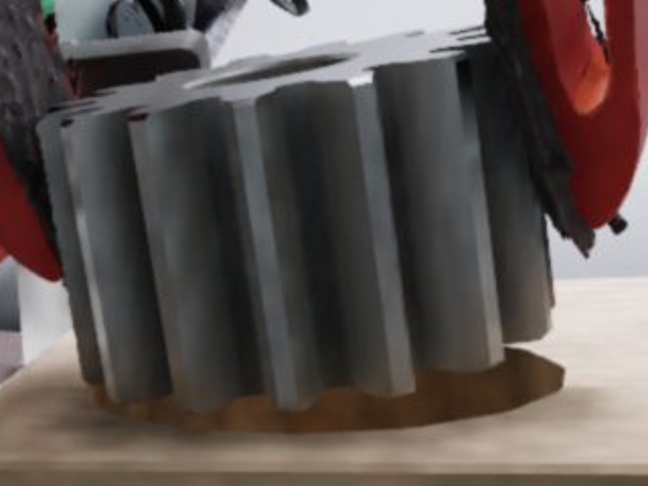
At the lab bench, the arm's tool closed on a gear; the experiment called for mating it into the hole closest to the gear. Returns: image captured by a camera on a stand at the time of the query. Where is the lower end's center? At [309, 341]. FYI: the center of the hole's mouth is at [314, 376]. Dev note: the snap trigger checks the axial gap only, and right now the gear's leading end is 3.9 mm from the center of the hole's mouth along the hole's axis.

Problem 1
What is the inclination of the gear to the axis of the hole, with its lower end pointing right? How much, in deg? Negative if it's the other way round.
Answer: 5.4
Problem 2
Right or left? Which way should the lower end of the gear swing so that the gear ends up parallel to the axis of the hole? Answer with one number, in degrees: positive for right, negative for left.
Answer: -5.4
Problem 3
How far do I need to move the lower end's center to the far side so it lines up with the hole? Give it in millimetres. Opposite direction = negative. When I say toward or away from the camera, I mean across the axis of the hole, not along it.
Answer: 2
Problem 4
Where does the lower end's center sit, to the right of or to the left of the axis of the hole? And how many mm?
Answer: 0 mm
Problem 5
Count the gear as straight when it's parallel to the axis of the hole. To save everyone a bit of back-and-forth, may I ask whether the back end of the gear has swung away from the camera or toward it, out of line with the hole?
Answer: Toward
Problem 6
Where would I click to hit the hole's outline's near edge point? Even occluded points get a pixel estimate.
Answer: [317, 433]
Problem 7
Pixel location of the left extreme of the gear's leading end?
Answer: [84, 369]
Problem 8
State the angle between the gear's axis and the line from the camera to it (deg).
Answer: 74.7°
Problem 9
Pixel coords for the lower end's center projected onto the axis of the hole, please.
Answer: [312, 336]
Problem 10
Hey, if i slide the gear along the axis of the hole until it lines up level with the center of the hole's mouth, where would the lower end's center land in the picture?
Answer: [311, 381]
